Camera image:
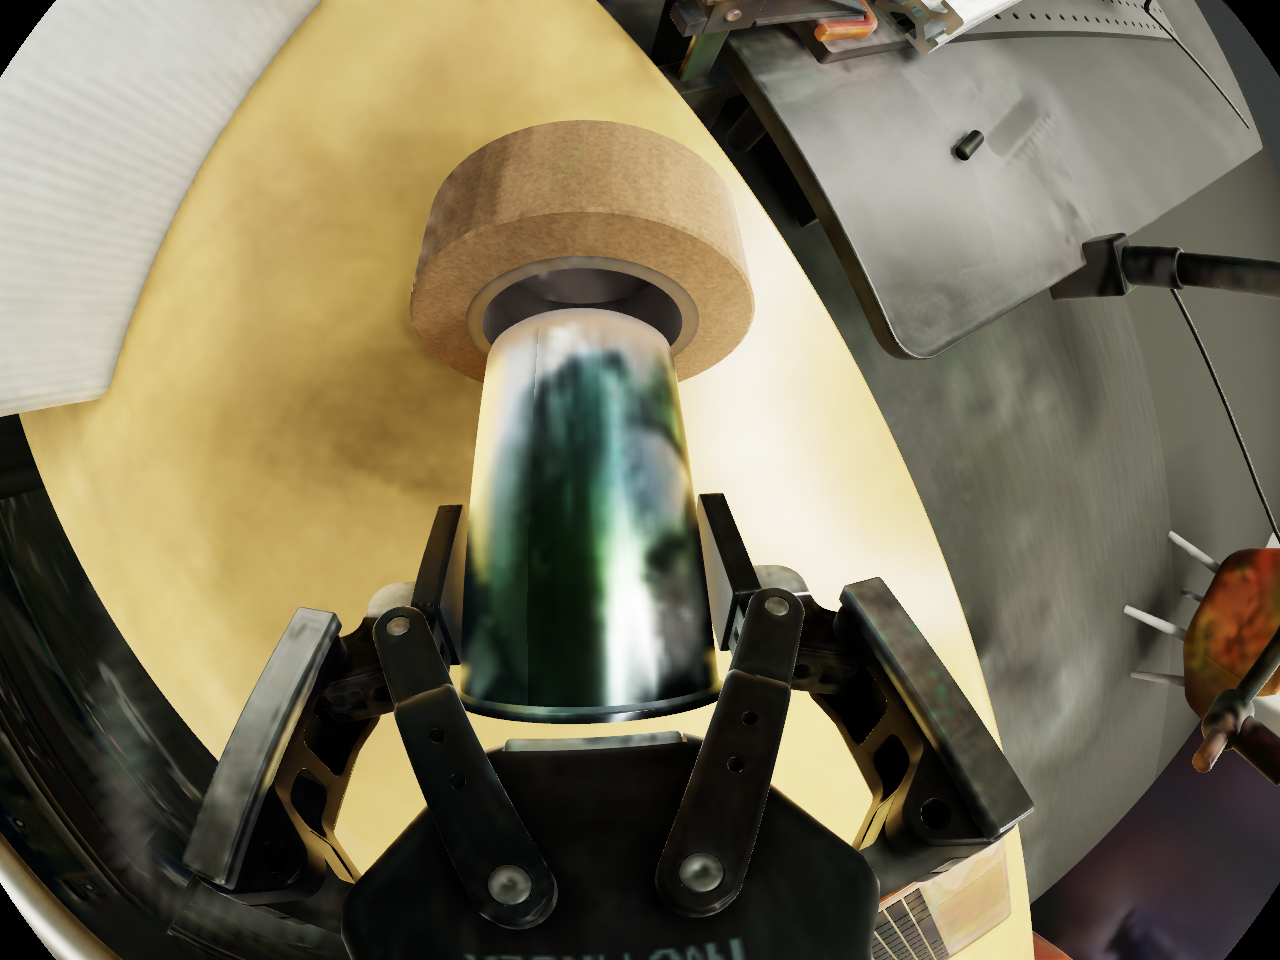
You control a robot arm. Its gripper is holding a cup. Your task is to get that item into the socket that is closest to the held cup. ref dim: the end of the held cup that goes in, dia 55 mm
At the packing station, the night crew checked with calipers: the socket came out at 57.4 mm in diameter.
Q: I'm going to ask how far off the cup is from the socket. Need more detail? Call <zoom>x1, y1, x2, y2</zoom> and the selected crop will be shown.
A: <zoom>330, 170, 930, 770</zoom>
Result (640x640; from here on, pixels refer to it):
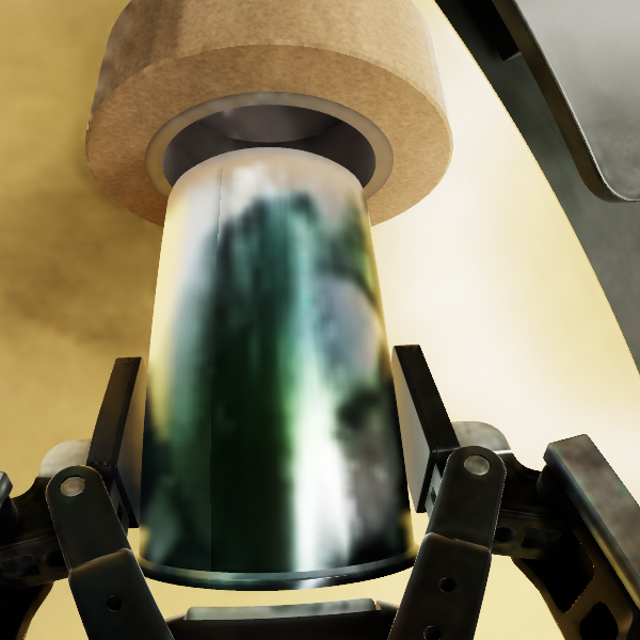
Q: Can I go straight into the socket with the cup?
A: Yes. It's lined up and straight, so push it straight in.
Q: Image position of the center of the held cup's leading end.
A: (267,193)
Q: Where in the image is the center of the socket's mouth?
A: (268,170)
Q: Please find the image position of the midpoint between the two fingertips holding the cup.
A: (269,366)
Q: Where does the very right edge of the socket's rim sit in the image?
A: (374,172)
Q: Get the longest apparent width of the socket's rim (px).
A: 214 px
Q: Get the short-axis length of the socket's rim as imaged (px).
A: 113 px
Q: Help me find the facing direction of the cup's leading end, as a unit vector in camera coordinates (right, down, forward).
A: [-0.05, -0.97, 0.25]
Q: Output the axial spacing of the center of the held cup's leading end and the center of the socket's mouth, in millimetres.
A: 7 mm
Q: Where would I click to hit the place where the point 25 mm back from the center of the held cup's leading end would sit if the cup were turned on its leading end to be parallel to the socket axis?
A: (267,282)
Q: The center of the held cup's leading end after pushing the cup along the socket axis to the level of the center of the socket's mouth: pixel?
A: (267,170)
